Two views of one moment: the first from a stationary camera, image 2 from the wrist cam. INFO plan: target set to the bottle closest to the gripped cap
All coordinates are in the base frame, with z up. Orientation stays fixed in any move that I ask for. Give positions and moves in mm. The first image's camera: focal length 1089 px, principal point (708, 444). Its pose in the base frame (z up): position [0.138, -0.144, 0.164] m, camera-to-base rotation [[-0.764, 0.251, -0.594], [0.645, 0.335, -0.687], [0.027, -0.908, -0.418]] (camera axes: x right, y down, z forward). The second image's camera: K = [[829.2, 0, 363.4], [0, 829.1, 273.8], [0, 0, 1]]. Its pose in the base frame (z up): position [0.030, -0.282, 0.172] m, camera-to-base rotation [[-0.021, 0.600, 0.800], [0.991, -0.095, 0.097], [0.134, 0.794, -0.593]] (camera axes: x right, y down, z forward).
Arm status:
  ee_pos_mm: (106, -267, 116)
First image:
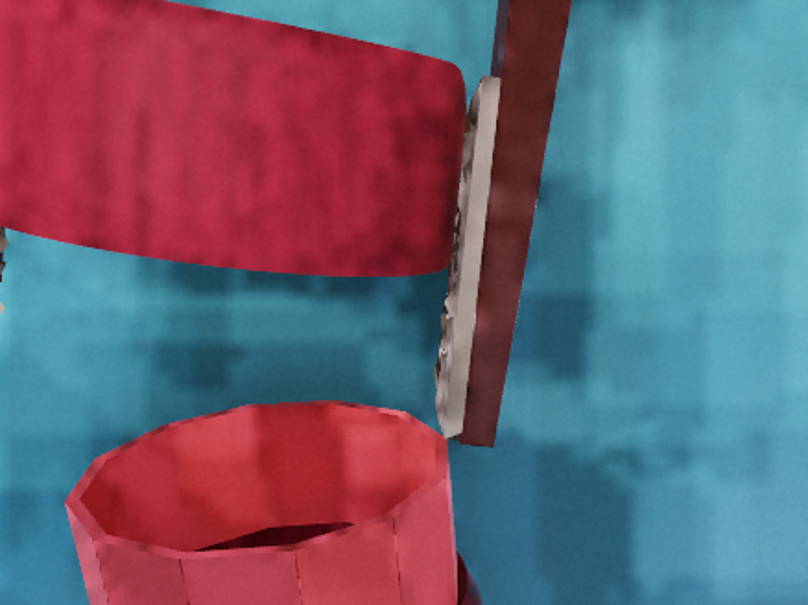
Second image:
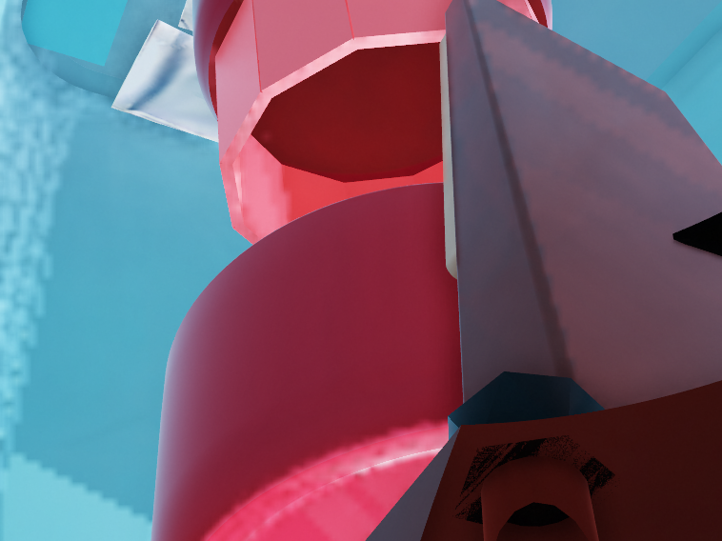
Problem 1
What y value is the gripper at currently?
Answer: -267 mm
